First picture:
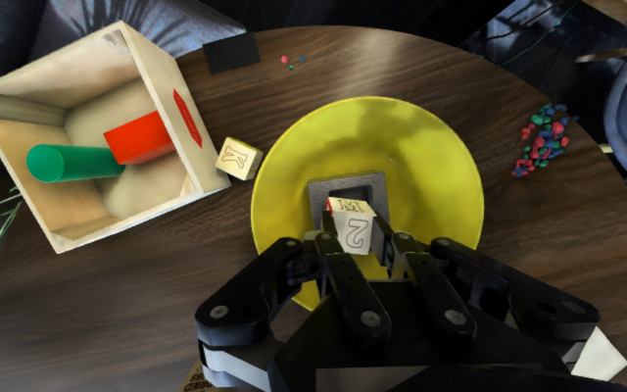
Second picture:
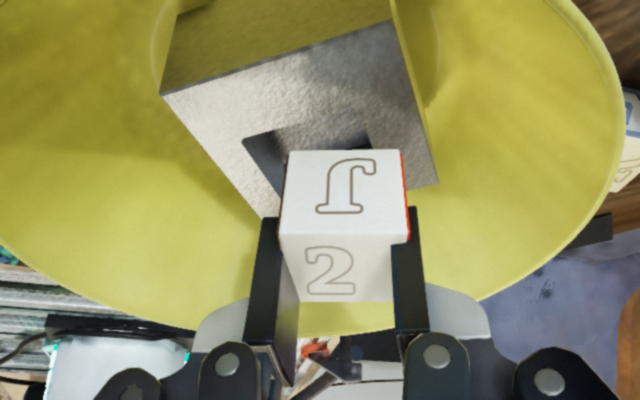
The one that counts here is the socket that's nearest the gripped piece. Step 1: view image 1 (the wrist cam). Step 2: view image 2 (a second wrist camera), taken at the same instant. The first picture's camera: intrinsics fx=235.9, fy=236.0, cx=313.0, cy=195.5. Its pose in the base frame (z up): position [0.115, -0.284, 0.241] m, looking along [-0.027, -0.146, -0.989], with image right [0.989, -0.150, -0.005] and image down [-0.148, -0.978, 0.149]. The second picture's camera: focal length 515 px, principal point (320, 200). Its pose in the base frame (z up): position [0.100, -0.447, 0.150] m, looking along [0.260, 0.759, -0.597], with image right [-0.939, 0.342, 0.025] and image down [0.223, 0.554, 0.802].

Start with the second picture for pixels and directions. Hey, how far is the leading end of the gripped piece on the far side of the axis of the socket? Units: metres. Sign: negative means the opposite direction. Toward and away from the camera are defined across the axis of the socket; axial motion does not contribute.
-0.0052

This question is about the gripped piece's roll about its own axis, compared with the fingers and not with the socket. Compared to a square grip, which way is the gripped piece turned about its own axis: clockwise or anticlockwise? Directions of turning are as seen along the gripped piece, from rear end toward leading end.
clockwise

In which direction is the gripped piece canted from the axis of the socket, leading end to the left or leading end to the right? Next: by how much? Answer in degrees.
right, 4°

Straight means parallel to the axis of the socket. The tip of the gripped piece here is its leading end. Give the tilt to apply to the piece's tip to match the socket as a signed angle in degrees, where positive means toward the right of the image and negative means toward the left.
-4°

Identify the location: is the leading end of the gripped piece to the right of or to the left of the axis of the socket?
right

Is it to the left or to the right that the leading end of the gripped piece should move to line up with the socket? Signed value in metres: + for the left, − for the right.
0.0084

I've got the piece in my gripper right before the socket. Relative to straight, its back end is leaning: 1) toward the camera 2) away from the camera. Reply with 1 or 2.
1

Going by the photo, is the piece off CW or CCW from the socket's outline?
It's off 16° CW.
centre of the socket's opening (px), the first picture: (352, 207)
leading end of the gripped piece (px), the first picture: (343, 216)
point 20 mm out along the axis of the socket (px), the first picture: (356, 213)
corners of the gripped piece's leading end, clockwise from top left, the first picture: (327, 196), (366, 201), (359, 235), (321, 231)
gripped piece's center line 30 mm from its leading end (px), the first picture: (351, 232)
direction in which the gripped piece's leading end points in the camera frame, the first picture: [-0.04, -0.28, 0.96]
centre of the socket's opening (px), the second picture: (316, 160)
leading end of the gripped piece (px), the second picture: (344, 187)
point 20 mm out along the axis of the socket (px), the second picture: (317, 212)
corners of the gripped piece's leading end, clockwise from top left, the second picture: (286, 149), (401, 147), (396, 220), (296, 221)
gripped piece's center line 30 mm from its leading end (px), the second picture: (343, 270)
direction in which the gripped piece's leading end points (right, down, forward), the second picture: [0.05, -0.72, 0.69]
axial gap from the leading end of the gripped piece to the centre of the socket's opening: 0.0152 m
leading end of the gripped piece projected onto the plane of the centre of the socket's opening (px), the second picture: (342, 148)
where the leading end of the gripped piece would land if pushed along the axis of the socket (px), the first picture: (341, 212)
